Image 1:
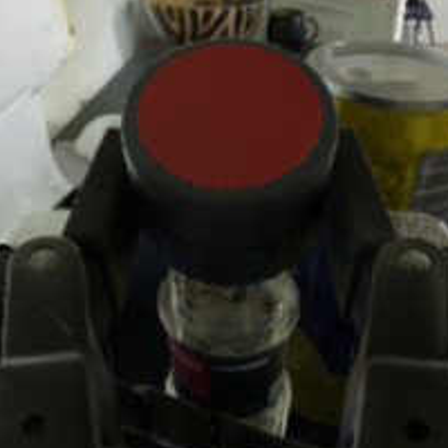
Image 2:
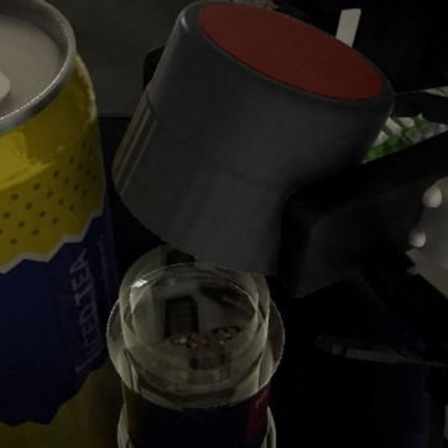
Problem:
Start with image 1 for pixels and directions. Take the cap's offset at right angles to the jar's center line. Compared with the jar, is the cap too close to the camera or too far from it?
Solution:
Too close
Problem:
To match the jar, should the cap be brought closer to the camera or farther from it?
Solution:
Farther
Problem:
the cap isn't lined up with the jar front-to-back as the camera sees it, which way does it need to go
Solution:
back, away from the camera
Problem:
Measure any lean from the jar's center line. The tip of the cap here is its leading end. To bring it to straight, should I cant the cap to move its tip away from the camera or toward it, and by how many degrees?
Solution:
Tip toward the camera, 25.6°
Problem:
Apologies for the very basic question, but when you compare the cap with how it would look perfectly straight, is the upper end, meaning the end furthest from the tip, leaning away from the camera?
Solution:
No
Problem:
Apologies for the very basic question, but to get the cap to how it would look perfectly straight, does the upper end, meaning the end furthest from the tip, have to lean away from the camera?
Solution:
Yes
